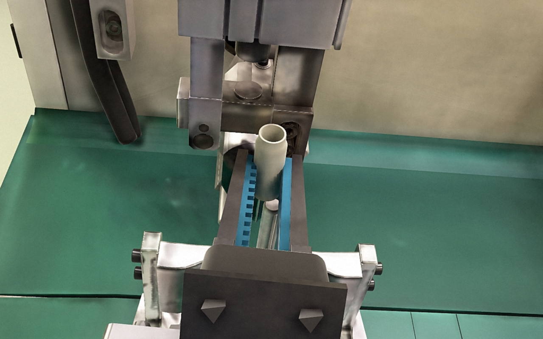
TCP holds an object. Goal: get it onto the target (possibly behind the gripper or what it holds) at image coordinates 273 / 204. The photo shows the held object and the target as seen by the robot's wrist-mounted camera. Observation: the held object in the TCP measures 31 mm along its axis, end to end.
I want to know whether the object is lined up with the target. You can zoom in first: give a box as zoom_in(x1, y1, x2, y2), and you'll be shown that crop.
zoom_in(210, 120, 320, 230)
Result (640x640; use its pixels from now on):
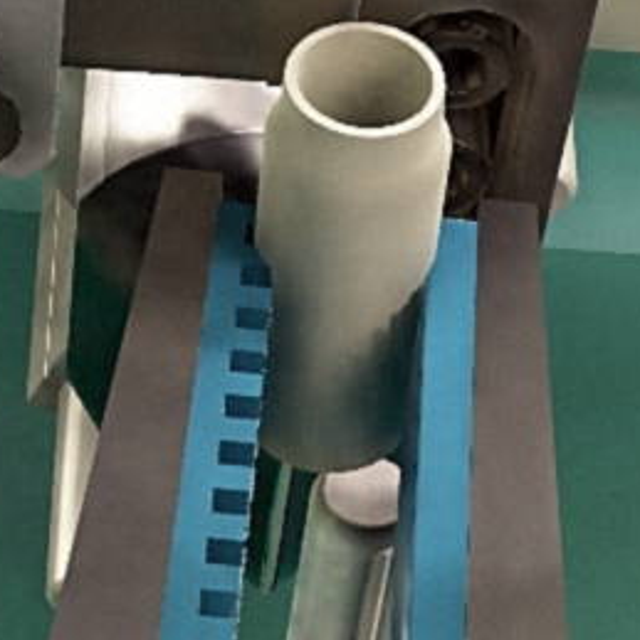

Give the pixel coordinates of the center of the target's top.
(368, 490)

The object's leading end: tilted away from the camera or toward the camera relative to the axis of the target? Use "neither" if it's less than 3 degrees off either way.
neither

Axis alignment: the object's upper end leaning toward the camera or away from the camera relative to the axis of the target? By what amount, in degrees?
toward, 2 degrees

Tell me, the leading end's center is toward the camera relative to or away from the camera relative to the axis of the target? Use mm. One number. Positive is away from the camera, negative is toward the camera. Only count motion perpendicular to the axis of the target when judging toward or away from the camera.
+1

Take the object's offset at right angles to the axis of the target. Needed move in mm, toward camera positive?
1 mm

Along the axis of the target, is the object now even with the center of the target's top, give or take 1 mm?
no

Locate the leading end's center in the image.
(325, 410)

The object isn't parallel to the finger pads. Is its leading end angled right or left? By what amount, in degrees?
0 degrees

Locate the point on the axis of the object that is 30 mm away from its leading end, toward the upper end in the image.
(364, 84)

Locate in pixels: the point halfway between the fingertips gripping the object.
(338, 301)

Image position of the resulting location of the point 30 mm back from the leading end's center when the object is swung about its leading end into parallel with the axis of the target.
(380, 77)

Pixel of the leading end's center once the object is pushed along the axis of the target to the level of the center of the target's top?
(316, 464)

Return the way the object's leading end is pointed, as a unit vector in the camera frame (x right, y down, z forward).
[-0.08, 0.65, 0.75]
